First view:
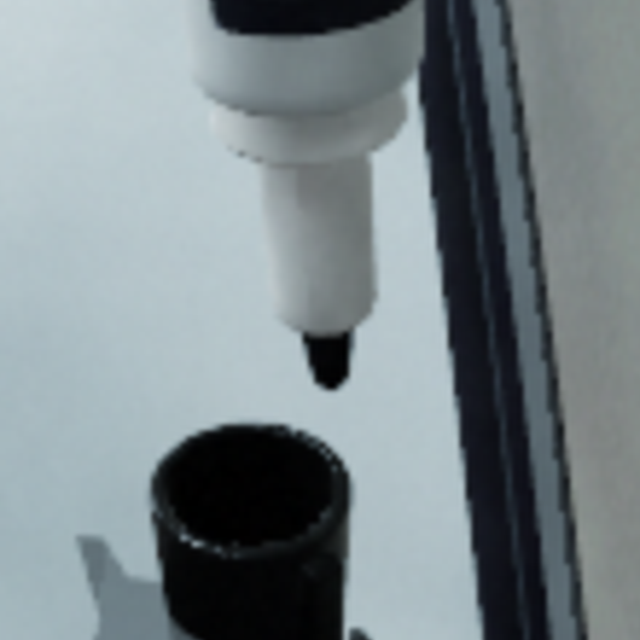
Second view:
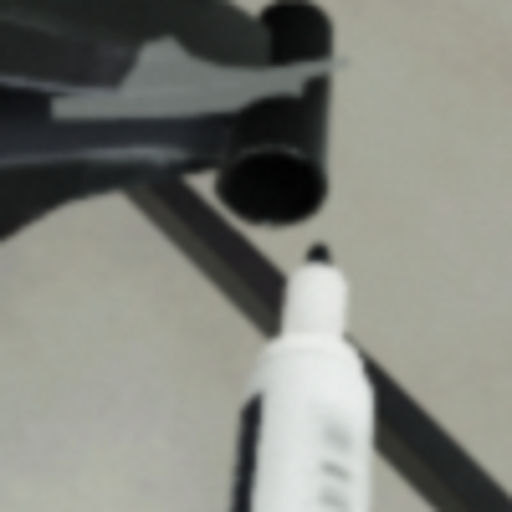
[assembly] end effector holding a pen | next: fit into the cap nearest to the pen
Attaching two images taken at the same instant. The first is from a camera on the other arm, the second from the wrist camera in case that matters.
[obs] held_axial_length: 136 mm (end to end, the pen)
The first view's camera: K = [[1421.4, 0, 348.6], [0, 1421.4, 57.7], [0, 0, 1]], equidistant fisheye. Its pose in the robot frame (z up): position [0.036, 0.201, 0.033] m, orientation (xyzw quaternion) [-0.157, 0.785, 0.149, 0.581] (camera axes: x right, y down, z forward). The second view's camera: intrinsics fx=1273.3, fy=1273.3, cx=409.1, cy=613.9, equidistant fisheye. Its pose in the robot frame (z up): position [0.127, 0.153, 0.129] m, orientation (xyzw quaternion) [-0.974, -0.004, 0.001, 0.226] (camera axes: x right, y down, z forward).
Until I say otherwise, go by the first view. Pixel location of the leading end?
(331, 387)

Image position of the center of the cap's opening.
(250, 484)

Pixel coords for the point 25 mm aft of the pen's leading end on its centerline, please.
(308, 84)

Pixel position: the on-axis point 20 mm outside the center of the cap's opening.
(243, 247)

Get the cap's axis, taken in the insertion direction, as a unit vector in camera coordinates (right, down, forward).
[-0.02, 0.90, 0.43]

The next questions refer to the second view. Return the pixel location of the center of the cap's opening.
(271, 189)

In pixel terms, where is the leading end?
(319, 245)

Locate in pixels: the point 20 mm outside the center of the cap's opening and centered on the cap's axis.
(258, 302)

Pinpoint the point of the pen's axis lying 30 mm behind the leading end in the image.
(305, 415)

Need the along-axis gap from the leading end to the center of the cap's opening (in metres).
0.003 m

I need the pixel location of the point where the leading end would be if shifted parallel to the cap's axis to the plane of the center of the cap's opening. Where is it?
(320, 231)

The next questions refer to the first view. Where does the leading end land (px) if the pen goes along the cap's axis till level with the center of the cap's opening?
(331, 416)

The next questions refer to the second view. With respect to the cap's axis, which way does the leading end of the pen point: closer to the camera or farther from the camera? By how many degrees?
farther, 4.2 degrees

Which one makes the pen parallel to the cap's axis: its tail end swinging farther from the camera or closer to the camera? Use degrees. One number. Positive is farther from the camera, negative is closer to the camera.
4.2

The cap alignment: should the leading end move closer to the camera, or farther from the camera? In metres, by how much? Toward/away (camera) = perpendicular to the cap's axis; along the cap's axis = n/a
closer, 0.007 m

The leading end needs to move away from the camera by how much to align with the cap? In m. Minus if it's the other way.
-0.007

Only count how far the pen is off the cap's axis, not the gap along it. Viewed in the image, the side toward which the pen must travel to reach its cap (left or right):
Left

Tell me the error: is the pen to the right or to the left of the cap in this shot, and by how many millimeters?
To the right, 7 millimeters

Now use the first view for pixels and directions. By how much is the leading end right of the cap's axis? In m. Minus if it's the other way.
0.006

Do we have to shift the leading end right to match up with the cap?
no
